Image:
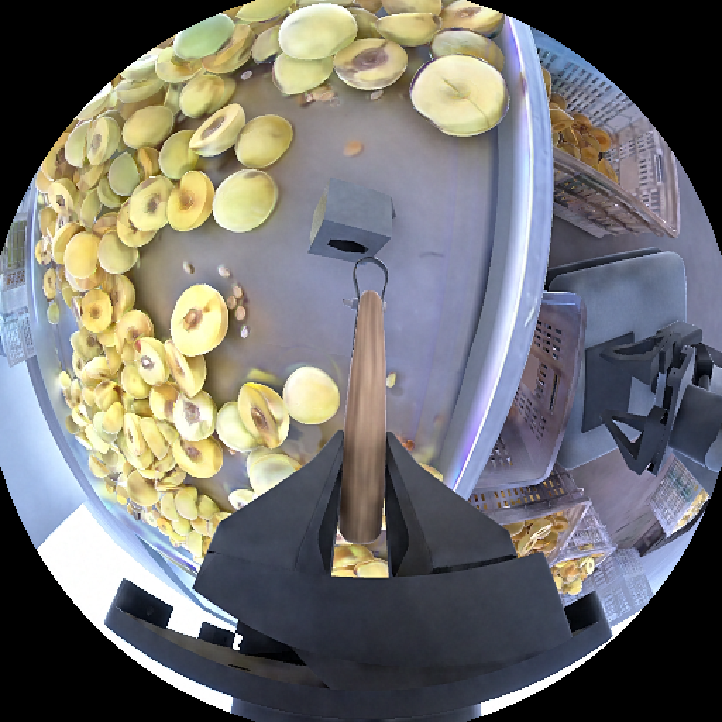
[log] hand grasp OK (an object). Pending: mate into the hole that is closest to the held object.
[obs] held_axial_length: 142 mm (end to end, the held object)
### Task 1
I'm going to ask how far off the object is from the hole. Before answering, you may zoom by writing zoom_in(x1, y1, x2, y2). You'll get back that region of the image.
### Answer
zoom_in(270, 200, 460, 390)
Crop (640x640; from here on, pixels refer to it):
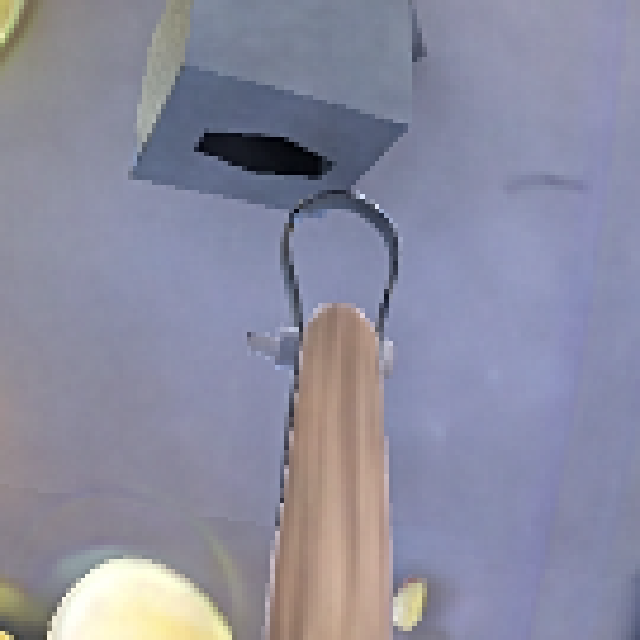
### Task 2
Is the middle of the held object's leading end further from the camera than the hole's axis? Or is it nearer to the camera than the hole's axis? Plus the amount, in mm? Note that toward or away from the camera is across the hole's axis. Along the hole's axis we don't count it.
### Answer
0 mm
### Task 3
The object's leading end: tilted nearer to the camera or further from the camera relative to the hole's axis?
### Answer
Further
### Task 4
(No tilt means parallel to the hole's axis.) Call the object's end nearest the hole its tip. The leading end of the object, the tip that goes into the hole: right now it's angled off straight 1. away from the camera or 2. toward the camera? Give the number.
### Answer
1
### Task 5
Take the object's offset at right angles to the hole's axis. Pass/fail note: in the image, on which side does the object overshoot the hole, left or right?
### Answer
Right
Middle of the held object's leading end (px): (342, 197)
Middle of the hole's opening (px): (265, 155)
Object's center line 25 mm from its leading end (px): (338, 325)
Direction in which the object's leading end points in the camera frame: [0.04, -0.96, 0.27]
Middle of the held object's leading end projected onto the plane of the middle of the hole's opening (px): (343, 156)
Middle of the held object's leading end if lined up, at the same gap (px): (262, 195)
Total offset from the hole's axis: 13 mm
